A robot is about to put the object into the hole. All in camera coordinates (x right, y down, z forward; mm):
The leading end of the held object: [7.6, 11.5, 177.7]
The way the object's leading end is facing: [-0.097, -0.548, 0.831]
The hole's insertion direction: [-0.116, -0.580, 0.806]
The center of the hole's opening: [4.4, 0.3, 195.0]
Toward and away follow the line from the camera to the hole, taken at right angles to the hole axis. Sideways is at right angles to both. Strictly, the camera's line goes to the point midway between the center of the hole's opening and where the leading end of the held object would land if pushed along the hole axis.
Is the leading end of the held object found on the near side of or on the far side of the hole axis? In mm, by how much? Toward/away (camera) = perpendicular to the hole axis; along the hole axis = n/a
Near side, 1 mm
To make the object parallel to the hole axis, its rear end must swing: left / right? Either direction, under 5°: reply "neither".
neither
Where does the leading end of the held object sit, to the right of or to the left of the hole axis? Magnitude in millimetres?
Right, 1 mm
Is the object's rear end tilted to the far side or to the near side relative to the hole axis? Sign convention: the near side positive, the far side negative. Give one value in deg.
3
